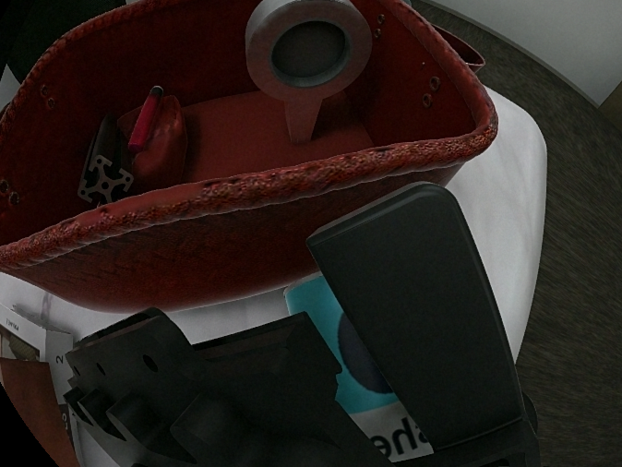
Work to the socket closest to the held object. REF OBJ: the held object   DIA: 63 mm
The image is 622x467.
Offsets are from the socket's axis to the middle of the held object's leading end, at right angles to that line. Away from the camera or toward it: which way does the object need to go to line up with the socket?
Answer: toward

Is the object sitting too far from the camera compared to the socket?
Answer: Yes

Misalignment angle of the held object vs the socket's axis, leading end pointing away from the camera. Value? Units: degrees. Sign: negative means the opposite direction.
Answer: 3

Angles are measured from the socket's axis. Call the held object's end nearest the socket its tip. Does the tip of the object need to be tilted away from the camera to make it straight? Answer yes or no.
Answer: no

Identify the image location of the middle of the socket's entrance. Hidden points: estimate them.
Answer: [311, 55]

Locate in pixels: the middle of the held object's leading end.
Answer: [340, 279]

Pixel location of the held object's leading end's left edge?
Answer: [286, 296]

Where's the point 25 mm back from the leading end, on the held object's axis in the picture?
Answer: [354, 323]

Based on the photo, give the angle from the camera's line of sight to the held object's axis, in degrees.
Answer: 78

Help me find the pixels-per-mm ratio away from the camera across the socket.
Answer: 1.0

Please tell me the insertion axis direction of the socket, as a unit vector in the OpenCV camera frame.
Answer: [-0.30, -0.86, 0.41]

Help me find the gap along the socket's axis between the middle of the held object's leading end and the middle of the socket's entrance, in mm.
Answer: 167.5

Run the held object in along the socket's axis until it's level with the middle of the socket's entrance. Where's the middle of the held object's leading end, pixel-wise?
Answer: [284, 81]
